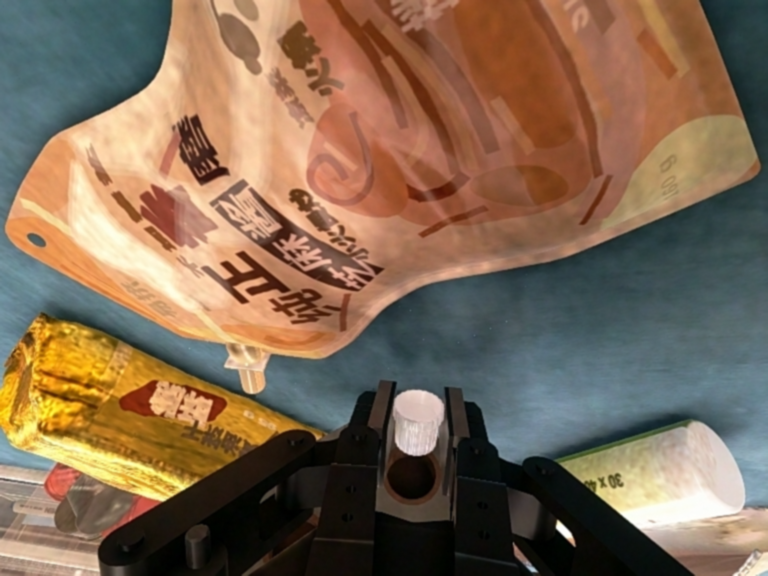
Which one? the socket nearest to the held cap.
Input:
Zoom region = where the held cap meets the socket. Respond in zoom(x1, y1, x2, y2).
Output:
zoom(340, 370, 480, 510)
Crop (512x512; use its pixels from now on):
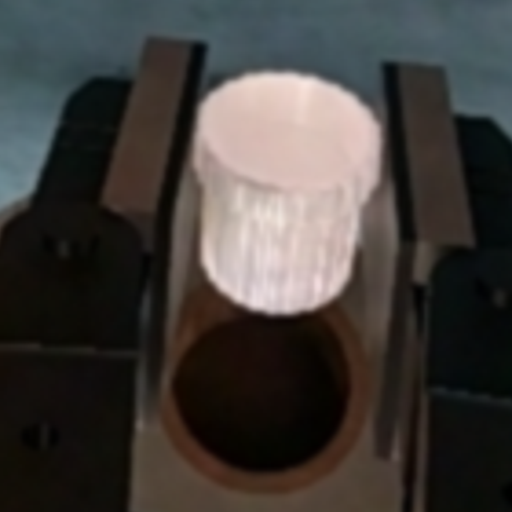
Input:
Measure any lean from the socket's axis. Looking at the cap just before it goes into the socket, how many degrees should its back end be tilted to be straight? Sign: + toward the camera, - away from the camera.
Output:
+26°
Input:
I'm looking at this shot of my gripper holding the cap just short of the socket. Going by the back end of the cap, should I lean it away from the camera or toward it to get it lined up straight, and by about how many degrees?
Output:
Toward the camera, 26°
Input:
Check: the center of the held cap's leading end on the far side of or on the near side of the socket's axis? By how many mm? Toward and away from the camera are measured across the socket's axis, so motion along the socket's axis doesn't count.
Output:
far side, 3 mm
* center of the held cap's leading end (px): (275, 261)
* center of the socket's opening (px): (260, 377)
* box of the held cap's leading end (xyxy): [200, 208, 350, 318]
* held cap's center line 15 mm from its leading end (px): (286, 148)
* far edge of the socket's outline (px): (278, 289)
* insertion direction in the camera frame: [-0.02, 0.63, 0.78]
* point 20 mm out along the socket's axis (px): (272, 319)
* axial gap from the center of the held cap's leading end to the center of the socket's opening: 28 mm
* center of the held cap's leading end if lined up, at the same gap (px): (278, 292)
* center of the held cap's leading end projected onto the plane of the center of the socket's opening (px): (258, 348)
